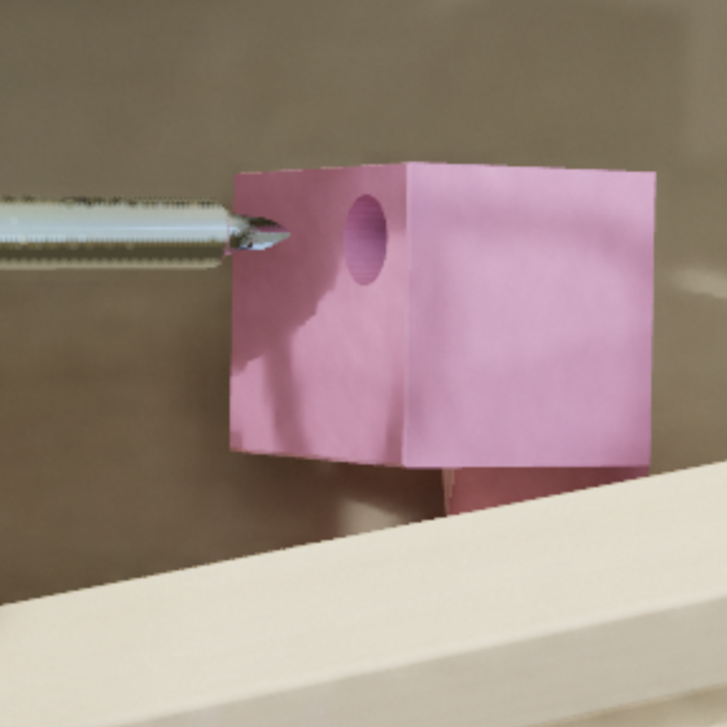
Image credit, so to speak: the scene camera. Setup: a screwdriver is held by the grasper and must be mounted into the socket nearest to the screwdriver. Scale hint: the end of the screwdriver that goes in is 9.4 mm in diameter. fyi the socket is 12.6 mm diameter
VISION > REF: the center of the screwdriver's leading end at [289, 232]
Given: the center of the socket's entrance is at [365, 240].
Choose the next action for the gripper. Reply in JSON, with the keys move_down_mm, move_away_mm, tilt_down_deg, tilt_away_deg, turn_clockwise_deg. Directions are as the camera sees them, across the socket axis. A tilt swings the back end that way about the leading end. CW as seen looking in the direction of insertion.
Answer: {"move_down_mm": 0.7, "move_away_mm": 2.9, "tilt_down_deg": -1, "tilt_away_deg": 1, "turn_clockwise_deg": 0}
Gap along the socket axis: 13.3 mm
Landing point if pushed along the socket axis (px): [375, 235]
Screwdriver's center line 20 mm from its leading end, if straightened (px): [154, 228]
